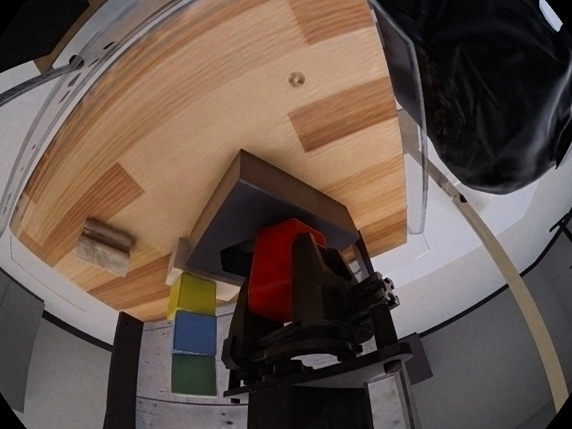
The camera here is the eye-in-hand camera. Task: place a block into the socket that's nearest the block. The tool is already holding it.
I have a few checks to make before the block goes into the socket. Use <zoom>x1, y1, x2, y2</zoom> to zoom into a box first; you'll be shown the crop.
<zoom>170, 130, 450, 410</zoom>
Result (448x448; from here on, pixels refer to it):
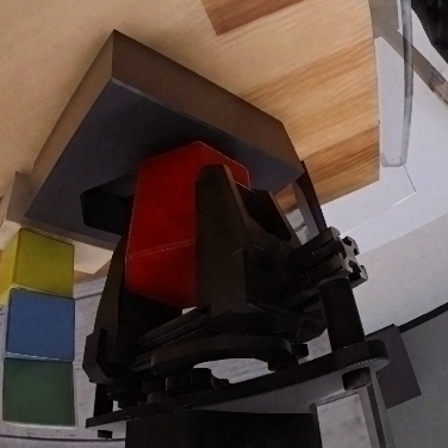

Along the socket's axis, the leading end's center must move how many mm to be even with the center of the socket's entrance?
6.9 mm

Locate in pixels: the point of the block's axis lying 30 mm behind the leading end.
(191, 253)

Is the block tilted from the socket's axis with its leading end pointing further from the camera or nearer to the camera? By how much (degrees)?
Further, 5.5°

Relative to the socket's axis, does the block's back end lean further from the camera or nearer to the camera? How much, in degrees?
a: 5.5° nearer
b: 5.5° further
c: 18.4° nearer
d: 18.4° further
a

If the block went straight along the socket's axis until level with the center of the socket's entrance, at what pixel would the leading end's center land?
(188, 171)

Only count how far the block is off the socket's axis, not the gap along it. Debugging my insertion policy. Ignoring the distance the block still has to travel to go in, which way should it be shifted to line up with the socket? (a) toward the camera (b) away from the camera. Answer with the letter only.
b

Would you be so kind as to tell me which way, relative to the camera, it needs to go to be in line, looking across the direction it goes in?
Away from the camera

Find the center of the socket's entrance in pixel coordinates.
(128, 209)

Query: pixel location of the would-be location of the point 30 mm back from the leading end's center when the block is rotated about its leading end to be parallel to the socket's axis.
(204, 257)

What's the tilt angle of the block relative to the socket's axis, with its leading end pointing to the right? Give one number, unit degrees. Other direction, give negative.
8.0

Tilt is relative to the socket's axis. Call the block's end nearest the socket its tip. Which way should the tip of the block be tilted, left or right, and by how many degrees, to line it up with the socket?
Left, 8.0 degrees

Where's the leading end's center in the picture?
(191, 185)

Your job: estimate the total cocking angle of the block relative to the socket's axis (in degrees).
9.6°
